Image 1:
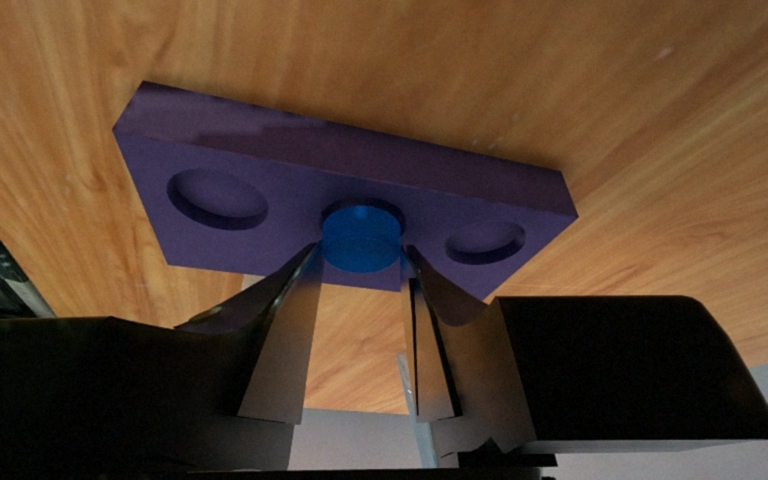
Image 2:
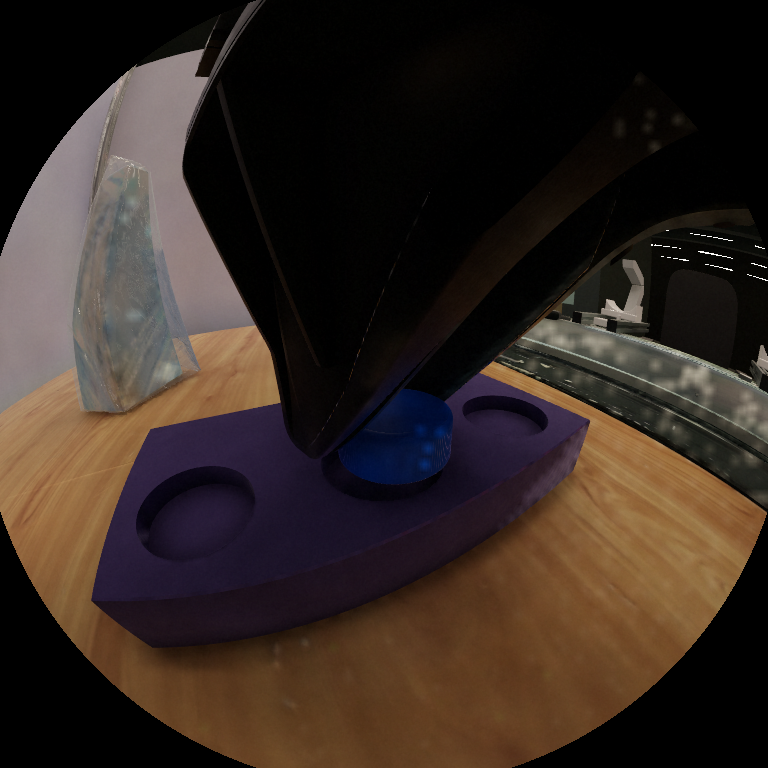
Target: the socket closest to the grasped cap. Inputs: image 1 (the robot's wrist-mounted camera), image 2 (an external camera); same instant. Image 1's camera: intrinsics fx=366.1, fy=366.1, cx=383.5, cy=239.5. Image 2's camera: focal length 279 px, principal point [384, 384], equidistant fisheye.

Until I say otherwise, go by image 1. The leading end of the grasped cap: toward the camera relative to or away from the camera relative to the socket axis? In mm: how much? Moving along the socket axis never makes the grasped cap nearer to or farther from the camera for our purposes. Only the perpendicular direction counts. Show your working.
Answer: Image 1: leading end at [361, 230], socket at [362, 225]
Image 2: leading end at [394, 447], socket at [382, 457]
Let g be the gap along the axis, d the offset away from image 1's camera, and s the offset to the right in image 1
s ≈ -0.3 mm
In image 1 it looks 1.9 mm out along the axis: 0.8 g + 0.6 d = 1.9
In image 2 it looks 3.3 mm across the axis (right is positive): -0.63 d - 0.78 s = 3.3
Solving: g = 6.0 mm, d = -4.9 mm
So: toward, 4.9 mm
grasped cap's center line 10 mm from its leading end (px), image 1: [361, 251]
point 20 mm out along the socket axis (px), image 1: [361, 267]
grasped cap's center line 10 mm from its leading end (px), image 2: [394, 415]
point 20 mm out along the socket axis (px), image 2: [381, 395]
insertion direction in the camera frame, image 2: [0.01, 0.93, 0.36]
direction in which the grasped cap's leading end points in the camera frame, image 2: [0.02, 0.93, 0.36]
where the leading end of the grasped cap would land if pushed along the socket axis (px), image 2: [394, 465]
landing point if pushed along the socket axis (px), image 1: [362, 218]
